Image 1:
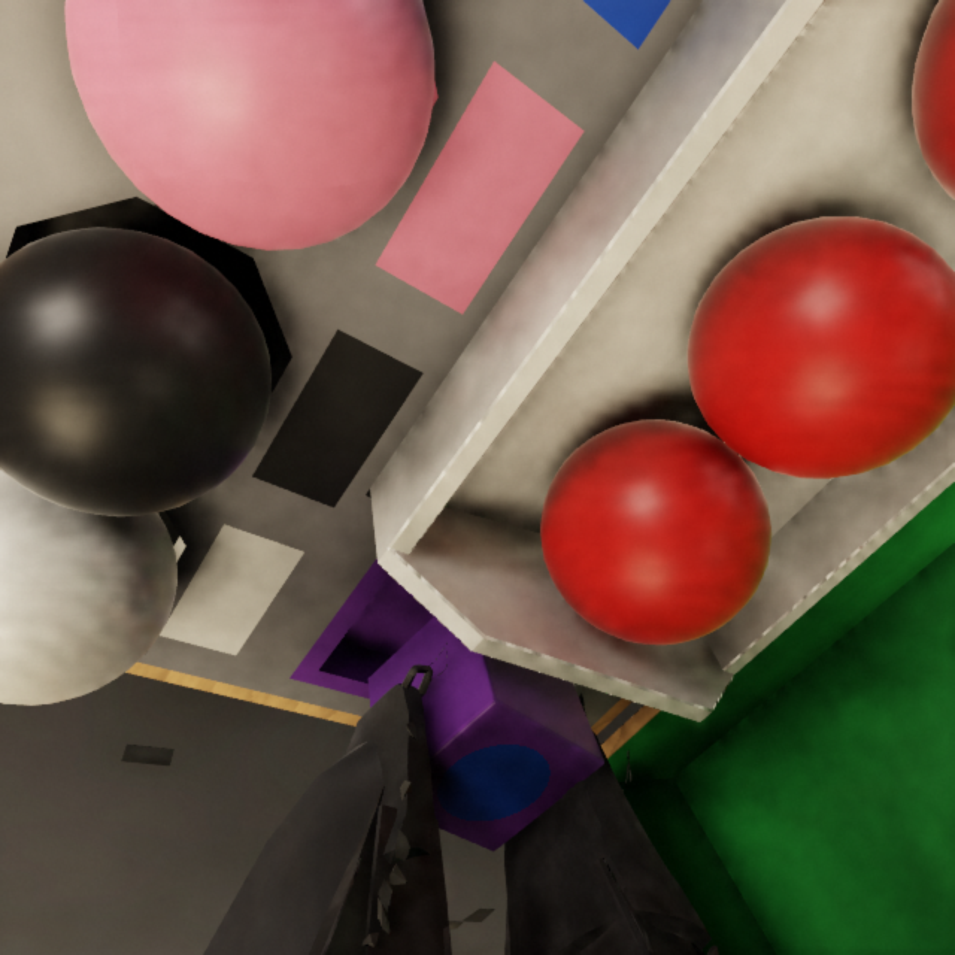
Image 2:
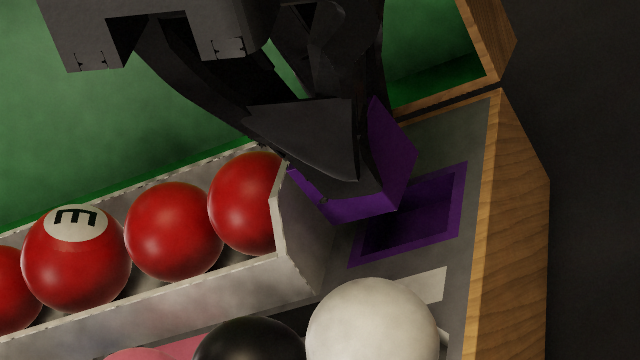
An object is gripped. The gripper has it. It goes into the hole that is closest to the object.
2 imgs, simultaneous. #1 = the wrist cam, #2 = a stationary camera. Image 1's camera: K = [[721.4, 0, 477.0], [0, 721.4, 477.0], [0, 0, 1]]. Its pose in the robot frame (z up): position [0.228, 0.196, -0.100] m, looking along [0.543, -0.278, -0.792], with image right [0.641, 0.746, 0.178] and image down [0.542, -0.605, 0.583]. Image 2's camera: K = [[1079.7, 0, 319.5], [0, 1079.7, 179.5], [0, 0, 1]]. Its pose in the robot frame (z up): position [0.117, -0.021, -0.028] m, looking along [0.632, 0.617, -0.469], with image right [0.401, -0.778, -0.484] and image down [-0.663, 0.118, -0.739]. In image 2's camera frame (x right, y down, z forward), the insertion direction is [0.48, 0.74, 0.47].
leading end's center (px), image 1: [465, 663]
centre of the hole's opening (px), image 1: [421, 642]
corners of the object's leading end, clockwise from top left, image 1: [365, 678], [463, 585], [561, 649], [466, 731]
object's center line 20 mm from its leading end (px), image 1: [491, 771]
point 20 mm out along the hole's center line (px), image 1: [437, 748]
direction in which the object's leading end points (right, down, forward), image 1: [-0.19, -0.50, 0.85]
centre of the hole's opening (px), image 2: [408, 213]
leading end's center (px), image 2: [376, 190]
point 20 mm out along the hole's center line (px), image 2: [373, 157]
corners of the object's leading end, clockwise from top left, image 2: [356, 170], [420, 152], [398, 211], [332, 227]
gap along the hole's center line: 8.1 mm
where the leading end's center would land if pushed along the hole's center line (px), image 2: [390, 211]
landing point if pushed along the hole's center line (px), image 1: [457, 625]
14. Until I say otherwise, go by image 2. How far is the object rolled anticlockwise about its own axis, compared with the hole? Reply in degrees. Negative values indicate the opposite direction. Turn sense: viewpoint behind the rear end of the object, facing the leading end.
-11
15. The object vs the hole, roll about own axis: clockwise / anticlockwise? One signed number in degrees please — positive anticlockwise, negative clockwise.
-11
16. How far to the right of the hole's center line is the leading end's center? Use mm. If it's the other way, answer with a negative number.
-3.9
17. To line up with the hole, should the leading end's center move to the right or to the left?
right
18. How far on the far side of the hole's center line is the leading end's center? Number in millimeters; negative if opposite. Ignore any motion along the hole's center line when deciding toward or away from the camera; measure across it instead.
5.7
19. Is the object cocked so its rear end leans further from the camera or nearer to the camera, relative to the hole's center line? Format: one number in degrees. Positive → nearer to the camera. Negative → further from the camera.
0
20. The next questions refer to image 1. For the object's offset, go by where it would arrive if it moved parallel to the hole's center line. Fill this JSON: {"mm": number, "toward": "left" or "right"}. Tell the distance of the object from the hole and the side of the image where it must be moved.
{"mm": 6.4, "toward": "left"}
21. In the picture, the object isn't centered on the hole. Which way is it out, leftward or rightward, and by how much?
Rightward, 6.4 mm
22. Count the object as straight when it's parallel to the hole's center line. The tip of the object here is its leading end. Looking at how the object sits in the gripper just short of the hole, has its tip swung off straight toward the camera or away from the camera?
Its tip has swung 6° away from the camera.
